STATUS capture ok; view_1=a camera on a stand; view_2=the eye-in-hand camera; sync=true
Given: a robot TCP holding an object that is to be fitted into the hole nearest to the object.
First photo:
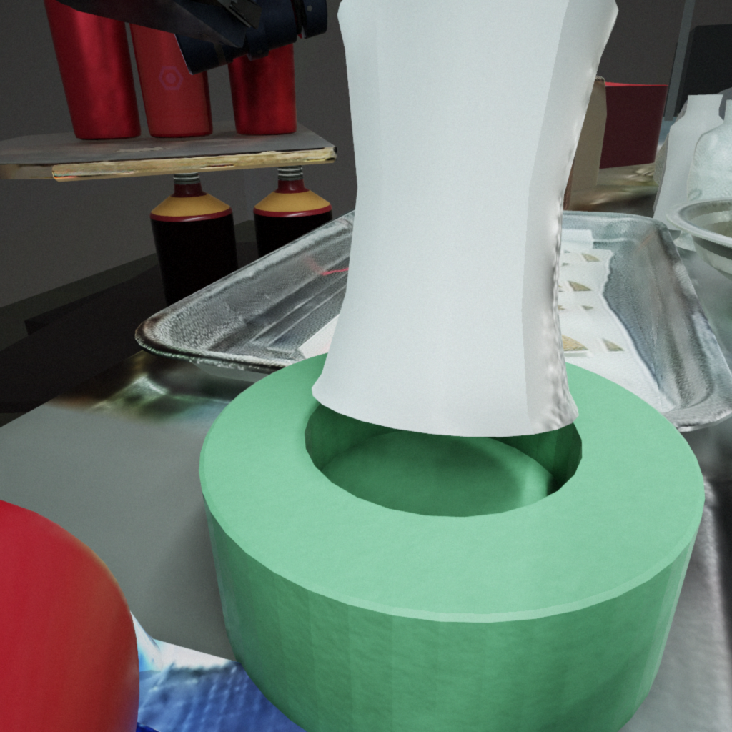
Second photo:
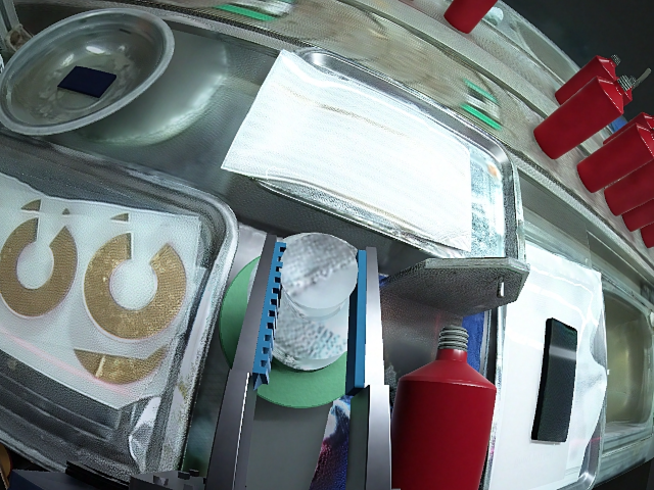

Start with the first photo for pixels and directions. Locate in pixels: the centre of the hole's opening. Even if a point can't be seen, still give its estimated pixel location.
(439, 427)

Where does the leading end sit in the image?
(441, 393)

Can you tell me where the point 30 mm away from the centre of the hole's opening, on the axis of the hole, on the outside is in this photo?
(444, 311)

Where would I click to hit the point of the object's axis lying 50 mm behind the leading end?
(460, 172)

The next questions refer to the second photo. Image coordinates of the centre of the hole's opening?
(303, 325)

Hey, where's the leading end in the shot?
(307, 323)

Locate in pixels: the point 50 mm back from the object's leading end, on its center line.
(310, 307)

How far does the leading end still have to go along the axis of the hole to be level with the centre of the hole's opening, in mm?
9.3 mm

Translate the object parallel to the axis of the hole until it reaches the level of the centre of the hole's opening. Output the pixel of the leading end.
(303, 325)

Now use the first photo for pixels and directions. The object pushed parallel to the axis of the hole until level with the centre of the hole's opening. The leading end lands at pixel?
(440, 427)

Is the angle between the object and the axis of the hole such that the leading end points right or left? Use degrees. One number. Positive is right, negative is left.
-2

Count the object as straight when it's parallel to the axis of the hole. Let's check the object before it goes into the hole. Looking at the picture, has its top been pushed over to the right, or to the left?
Right

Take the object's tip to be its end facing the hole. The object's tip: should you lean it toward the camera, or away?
away

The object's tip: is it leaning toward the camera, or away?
toward

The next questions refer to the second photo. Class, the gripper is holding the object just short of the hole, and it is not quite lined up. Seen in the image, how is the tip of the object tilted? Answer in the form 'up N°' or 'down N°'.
down 8°

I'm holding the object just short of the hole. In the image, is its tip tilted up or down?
Down
